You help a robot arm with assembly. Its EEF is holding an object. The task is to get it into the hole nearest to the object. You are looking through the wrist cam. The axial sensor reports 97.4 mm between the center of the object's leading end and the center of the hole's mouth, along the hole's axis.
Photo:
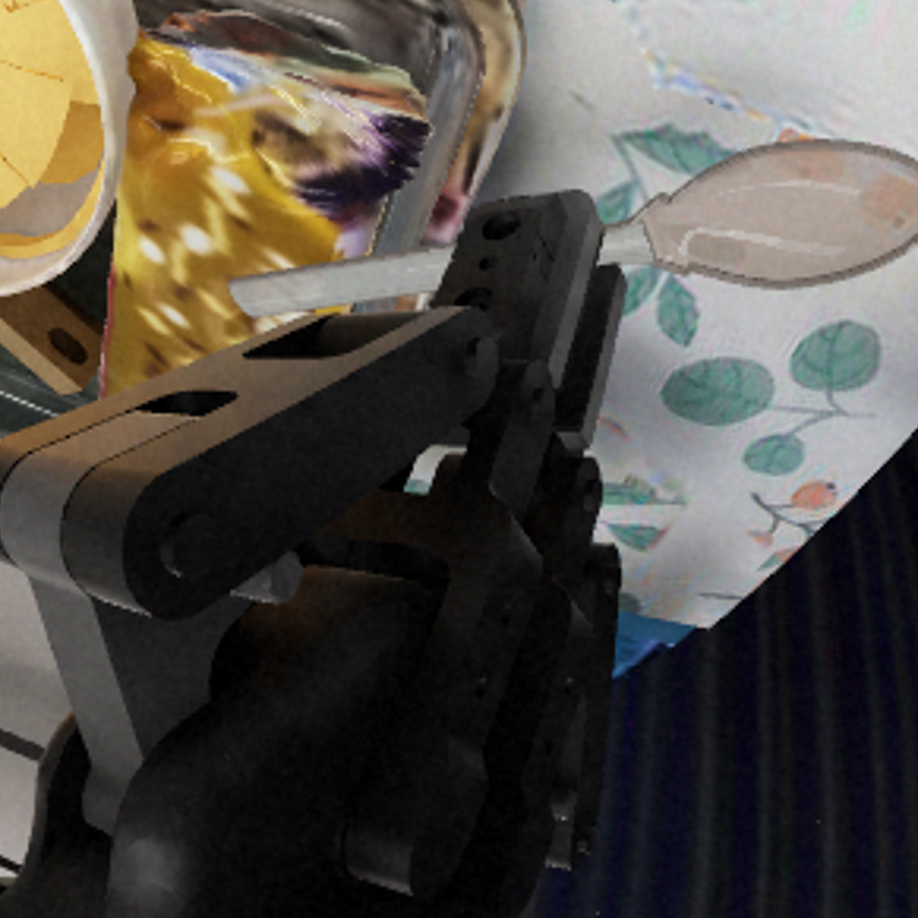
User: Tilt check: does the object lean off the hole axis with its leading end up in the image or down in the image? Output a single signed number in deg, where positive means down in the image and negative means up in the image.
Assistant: -9
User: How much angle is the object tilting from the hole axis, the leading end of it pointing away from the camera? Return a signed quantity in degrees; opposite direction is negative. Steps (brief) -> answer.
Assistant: Leading end at (238, 299)
50 mm back along its center line: (447, 271)
If it were straight, that would be at (393, 247)
The difference has a component of 53.3 px farther from the camera
At about 3.95 px/mm, that's 53.3 / 3.95 = 13.5 mm
Its back end leans asin(13.5 / 50) = 16° that way, so its leading end points closer to the camera
Answer: -16
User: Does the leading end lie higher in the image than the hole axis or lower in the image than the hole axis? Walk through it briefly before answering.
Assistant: Leading end at (238, 299), hole at (68, 346)
Gap along the axis ≈ 97.4 mm
Pushed straight in, it lands at (71, 353)
Its miss has a component of 7.6 px down in the image
Scale that way ≈ 3.26 px/mm
Offset = 7.6 / 3.26 = 2.3 mm
Answer: lower
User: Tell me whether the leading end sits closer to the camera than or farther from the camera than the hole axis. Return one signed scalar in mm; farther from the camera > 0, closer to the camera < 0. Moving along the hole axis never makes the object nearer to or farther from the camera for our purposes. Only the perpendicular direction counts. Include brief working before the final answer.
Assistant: Leading end at (238, 299), hole at (68, 346)
Gap along the axis ≈ 97.4 mm
Pushed straight in, it lands at (71, 353)
Its miss has a component of 0.8 px farther from the camera
Scale that way ≈ 2.97 px/mm
Offset = 0.8 / 2.97 = 0.3 mm
Answer: 0.3
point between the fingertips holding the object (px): (548, 267)
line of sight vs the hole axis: 22°
